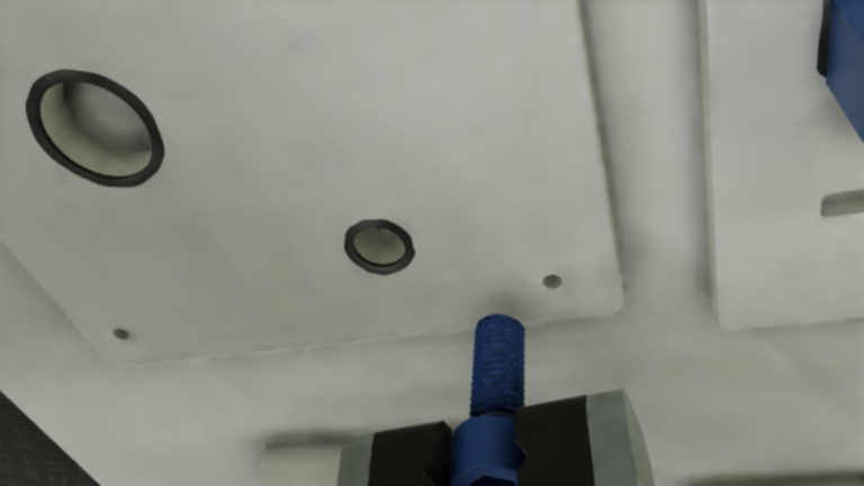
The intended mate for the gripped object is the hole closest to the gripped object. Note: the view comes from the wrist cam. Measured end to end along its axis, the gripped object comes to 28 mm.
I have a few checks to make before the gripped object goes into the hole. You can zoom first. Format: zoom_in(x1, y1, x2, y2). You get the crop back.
zoom_in(290, 56, 720, 486)
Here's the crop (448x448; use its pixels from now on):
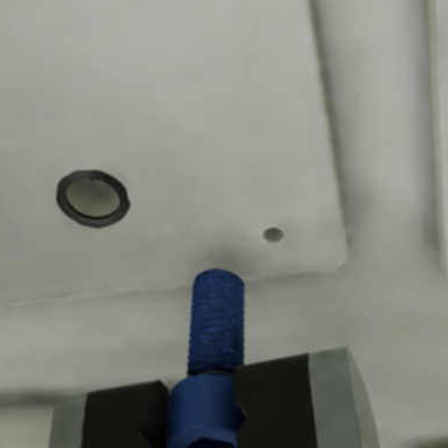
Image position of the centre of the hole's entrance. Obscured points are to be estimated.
(92, 199)
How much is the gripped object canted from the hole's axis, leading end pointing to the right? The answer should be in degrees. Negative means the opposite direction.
-1
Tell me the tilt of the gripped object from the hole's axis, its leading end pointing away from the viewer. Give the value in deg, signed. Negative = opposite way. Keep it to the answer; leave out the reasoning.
-4
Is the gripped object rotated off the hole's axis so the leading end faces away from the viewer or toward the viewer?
Toward
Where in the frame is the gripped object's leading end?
(218, 283)
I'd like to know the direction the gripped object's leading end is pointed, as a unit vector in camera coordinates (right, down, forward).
[0.10, -0.70, 0.70]
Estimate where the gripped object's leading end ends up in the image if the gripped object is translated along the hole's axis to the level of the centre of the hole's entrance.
(221, 234)
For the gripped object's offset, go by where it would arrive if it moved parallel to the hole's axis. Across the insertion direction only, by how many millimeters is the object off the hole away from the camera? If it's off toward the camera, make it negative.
+4 mm
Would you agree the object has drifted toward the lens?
No
